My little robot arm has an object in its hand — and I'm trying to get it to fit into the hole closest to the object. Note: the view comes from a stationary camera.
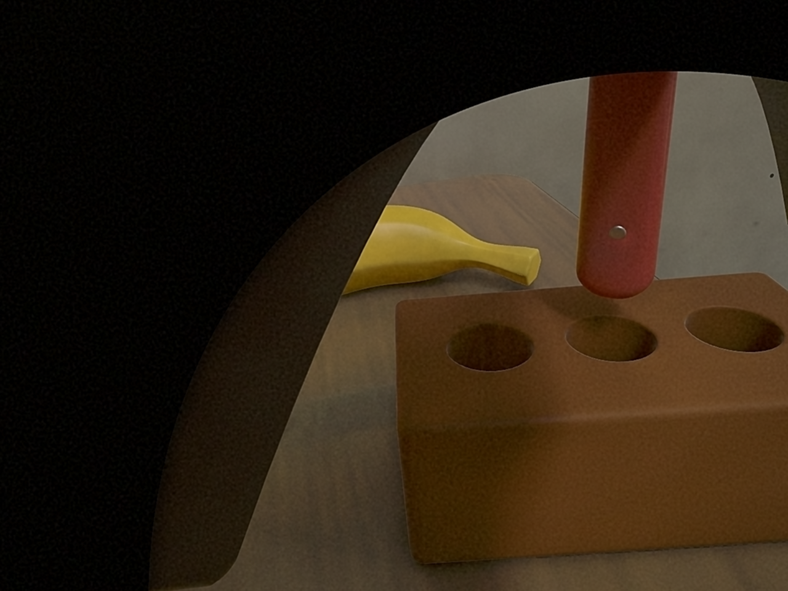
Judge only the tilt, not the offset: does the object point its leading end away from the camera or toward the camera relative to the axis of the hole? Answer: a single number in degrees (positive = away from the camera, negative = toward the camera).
6
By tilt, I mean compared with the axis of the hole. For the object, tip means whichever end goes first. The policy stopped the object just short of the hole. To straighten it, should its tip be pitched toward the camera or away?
Its tip should be pitched toward the camera.
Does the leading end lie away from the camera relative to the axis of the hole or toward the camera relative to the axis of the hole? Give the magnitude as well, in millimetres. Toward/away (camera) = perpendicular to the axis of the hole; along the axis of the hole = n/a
4.7 mm away
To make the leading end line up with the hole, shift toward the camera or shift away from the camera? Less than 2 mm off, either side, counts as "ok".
toward
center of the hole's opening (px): (610, 336)
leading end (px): (612, 290)
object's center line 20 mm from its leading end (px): (620, 211)
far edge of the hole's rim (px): (612, 315)
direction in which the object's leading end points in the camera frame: [0.12, 0.83, 0.55]
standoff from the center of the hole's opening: 9.7 mm
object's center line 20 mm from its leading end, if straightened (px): (619, 207)
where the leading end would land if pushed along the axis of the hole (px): (609, 326)
